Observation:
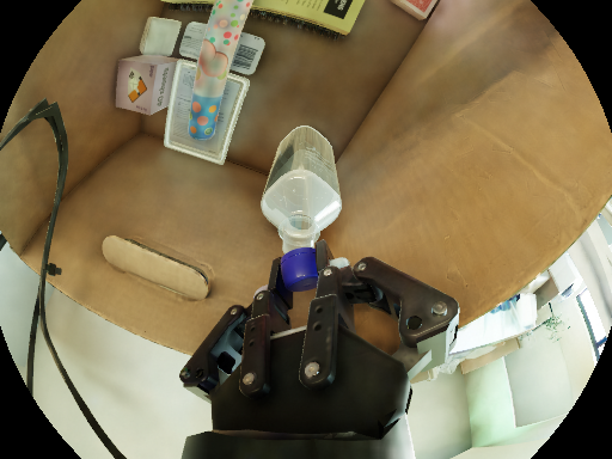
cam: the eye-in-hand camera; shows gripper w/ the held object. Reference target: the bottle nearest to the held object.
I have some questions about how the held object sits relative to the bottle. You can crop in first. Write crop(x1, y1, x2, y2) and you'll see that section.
crop(240, 200, 360, 320)
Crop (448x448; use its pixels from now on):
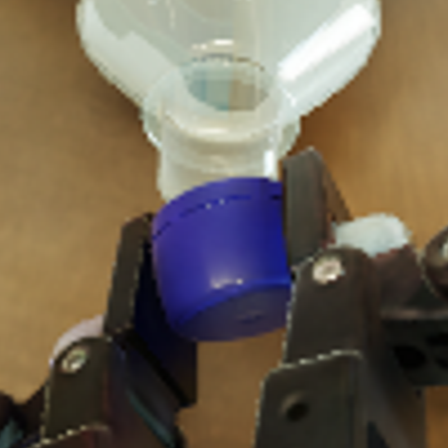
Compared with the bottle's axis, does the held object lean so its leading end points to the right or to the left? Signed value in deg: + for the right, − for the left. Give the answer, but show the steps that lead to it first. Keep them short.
Leading end at (224, 212)
20 mm back along its center line: (248, 308)
If it were straight, that would be at (219, 301)
The difference has a component of 29.9 px to the right
At about 5.65 px/mm, that's 29.9 / 5.65 = 5.3 mm
Its back end leans asin(5.3 / 20) = 15° that way, so its leading end points to the left
Answer: -15
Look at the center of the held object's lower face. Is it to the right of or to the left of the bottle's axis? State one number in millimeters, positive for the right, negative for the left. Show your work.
Leading end at (224, 212), bottle at (216, 187)
Gap along the axis ≈ 6.2 mm
Pushed straight on, it lands at (225, 187)
Its miss has a component of 8.7 px to the right
Scale that way ≈ 5.14 px/mm
Offset = 8.7 / 5.14 = 1.7 mm
Answer: 1.7
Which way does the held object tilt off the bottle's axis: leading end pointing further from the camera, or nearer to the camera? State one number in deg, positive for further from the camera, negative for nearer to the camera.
-11
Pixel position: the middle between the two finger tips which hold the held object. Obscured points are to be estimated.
(237, 219)
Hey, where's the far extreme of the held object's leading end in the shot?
(218, 244)
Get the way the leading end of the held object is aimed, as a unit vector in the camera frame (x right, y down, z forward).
[-0.23, -0.81, 0.53]
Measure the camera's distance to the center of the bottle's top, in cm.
16.1 cm
